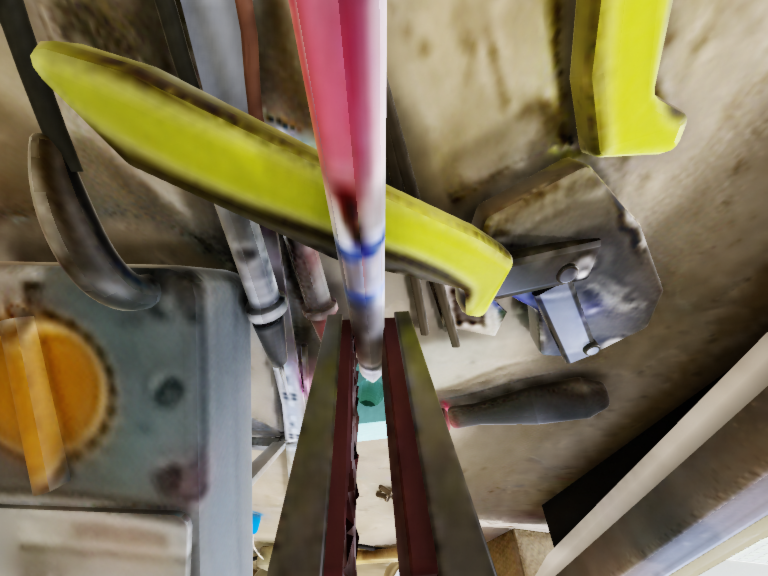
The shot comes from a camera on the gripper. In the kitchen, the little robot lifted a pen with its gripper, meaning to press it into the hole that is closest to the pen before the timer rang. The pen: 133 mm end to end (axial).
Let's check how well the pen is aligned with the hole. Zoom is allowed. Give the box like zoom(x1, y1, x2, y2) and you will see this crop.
zoom(310, 340, 410, 440)
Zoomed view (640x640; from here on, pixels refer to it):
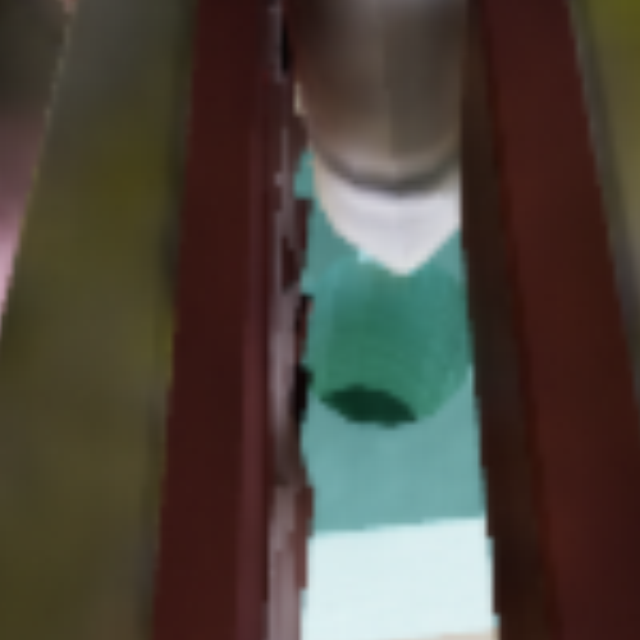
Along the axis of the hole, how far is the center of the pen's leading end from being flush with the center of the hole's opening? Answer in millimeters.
Hard to tell when looking along the axis: probably 0 to 10 mm. A look from the side would settle it.
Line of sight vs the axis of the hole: 14°
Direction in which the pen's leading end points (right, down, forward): [0.00, 0.60, 0.80]
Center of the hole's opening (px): [385, 334]
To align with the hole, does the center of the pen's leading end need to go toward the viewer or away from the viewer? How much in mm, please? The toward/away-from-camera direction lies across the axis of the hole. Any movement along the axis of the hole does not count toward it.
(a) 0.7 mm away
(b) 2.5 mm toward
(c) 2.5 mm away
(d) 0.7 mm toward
b
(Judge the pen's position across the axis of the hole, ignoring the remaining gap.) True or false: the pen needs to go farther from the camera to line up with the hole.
False
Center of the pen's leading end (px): [402, 256]
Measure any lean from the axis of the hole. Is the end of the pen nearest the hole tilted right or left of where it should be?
right
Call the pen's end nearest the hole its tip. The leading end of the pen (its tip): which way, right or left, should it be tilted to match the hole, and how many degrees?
Left, 6°
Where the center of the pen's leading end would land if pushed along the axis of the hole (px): [395, 288]
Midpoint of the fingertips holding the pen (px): [382, 55]
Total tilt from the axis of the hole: 6°
